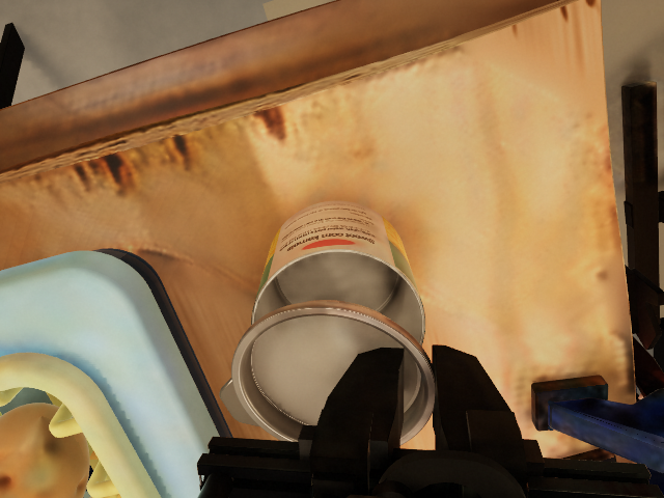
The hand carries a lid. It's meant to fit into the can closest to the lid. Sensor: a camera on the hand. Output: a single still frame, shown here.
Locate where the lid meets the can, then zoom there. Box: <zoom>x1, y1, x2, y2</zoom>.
<zoom>160, 160, 490, 490</zoom>
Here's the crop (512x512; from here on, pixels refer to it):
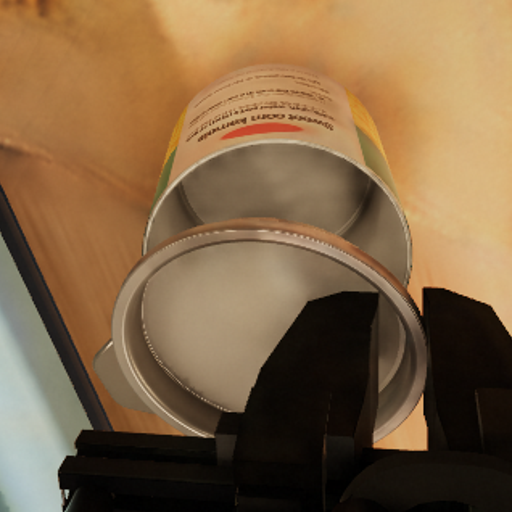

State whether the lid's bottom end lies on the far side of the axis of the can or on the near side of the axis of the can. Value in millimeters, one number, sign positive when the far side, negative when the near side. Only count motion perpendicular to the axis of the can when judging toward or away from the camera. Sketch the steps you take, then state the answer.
Leading end at (272,324), can at (277,263)
Gap along the axis ≈ 18.5 mm
Pushed straight in, it lands at (272,276)
Its miss has a component of 13.0 px to the far side
Scale that way ≈ 3.9 px/mm
Offset = 13.0 / 3.9 = 3.3 mm
Final answer: 3.3

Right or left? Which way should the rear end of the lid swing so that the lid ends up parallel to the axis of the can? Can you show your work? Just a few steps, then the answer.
Leading end at (272,324)
10 mm back along its center line: (265,361)
If it were straight, that would be at (272,355)
The difference has a component of 7.5 px left
At about 5.21 px/mm, that's 7.5 / 5.21 = 1.4 mm
Its rear end leans asin(1.4 / 10) = 8° that way, so its leading end points right
Final answer: Right

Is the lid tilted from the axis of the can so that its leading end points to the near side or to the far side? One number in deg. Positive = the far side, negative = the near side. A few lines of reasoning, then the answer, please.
Leading end at (272,324)
10 mm back along its center line: (265,361)
If it were straight, that would be at (272,355)
The difference has a component of 6.4 px to the far side
At about 4.3 px/mm, that's 6.4 / 4.3 = 1.5 mm
Its rear end leans asin(1.5 / 10) = 9° that way, so its leading end points to the near side
Final answer: -9
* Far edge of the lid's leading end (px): (276,417)
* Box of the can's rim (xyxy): [147, 142, 407, 369]
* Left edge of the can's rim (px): (147,265)
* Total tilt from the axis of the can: 12 deg
